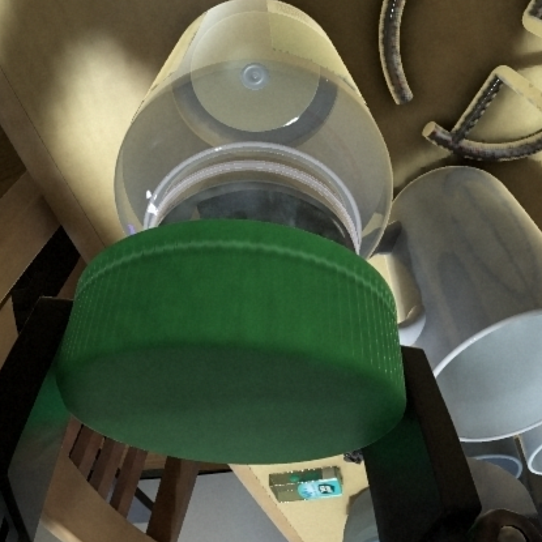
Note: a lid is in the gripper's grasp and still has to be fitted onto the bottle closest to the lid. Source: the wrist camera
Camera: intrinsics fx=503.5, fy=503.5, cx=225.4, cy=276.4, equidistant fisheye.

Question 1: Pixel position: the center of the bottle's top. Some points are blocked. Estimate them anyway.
(251, 274)

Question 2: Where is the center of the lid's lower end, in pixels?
(234, 325)

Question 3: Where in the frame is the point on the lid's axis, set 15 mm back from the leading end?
(229, 401)

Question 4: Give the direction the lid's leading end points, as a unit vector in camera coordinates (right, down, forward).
[0.07, -0.81, 0.58]

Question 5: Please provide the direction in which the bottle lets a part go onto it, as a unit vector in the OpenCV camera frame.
[0.05, -0.64, 0.76]

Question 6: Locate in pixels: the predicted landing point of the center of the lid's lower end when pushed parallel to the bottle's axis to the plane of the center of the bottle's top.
(239, 249)

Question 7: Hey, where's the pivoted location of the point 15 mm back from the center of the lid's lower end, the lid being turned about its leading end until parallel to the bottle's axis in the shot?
(230, 390)

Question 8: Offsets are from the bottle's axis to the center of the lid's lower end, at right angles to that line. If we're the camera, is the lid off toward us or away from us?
toward us

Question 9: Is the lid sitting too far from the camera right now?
No

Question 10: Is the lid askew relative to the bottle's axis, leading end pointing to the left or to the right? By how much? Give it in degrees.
right, 0.8°

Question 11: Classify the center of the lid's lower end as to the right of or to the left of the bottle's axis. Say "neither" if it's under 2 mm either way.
left

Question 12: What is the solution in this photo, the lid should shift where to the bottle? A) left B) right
B

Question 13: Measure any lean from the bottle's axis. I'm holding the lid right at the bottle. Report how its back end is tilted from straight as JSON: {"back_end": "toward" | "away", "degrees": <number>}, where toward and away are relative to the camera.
{"back_end": "away", "degrees": 14.5}

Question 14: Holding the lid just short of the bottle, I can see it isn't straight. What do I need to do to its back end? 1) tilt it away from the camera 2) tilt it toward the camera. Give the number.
2
